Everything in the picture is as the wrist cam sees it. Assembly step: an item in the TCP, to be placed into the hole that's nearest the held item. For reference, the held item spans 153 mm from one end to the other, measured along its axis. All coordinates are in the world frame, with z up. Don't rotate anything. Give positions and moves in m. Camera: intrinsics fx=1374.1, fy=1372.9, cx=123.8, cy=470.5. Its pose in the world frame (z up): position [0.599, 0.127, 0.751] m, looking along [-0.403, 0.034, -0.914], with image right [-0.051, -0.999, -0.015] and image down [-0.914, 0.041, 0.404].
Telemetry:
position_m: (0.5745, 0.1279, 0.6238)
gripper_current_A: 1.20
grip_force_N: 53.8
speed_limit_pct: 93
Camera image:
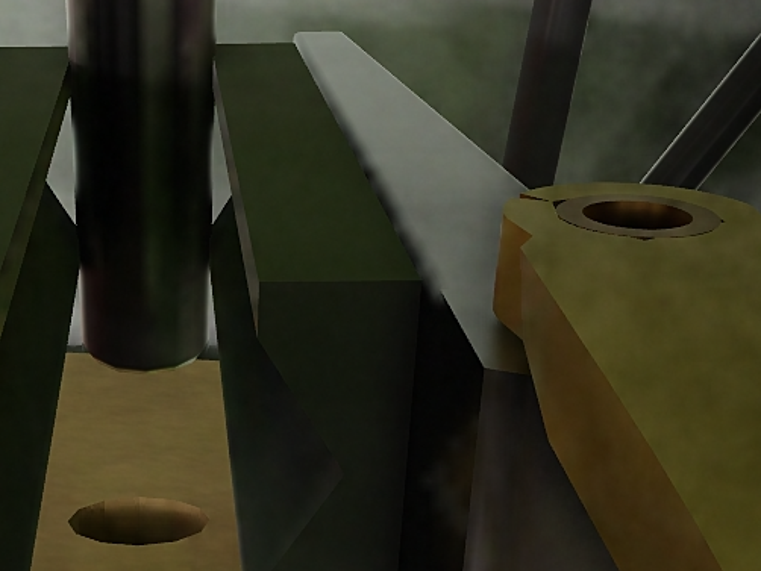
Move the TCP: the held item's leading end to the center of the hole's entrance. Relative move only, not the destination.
(-0.0179, 0.0015, 0.0017)
